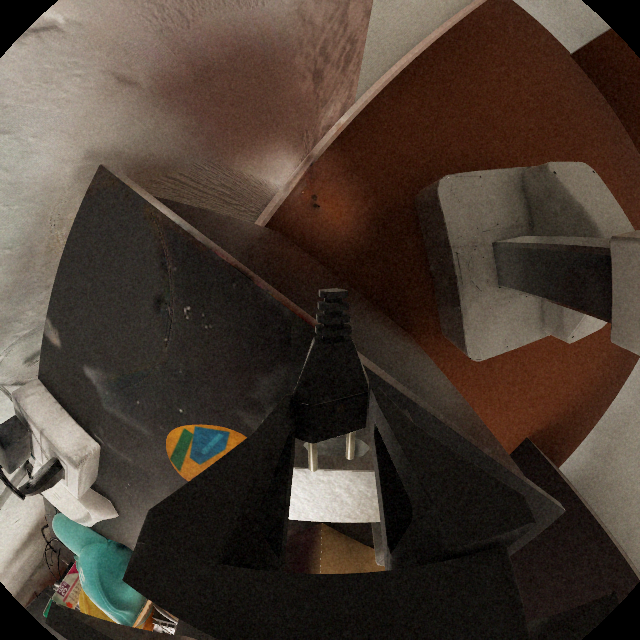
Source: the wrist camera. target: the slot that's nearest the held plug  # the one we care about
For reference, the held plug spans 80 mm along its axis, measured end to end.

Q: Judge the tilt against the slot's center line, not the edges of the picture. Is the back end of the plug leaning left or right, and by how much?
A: Left, 3.9°
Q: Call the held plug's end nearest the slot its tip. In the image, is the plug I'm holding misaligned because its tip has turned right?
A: Yes
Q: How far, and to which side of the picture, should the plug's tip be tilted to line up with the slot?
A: 3.9° to the left
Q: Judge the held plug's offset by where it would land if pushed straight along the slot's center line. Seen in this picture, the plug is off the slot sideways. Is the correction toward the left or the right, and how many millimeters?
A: Toward the right, 1.4 mm
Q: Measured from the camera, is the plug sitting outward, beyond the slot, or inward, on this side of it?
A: Inward
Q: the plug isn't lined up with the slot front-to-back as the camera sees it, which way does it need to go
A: back, away from the camera
